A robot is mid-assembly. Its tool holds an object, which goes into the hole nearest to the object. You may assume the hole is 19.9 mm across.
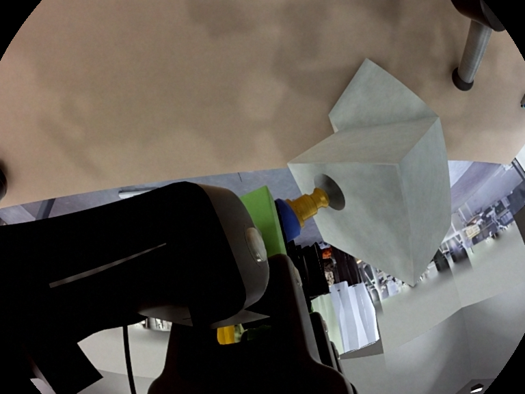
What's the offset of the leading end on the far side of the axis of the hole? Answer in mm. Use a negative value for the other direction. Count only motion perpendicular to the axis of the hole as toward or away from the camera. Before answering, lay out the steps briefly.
Leading end at (324, 195), hole at (328, 192)
Gap along the axis ≈ 4.0 mm
Pushed straight in, it lands at (330, 190)
Its miss has a component of 2.3 px toward the camera
Scale that way ≈ 1.08 px/mm
Offset = 2.3 / 1.08 = 2.1 mm
Answer: -2.1

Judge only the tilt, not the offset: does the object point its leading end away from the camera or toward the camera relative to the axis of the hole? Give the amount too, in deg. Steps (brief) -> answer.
If it were straight, the object would be seen about 63° from end-on
It's seen about 68° from end-on
Its tail end leans 68 - 63 = 5° away from the camera, so its leading end points toward the camera
Answer: toward, 5°

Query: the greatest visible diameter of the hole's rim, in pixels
44 px

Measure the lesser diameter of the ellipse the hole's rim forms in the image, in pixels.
21 px

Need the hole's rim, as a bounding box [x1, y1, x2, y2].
[314, 173, 345, 210]

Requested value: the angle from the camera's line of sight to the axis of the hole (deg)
61°

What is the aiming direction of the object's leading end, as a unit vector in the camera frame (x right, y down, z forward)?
[0.87, -0.48, 0.11]
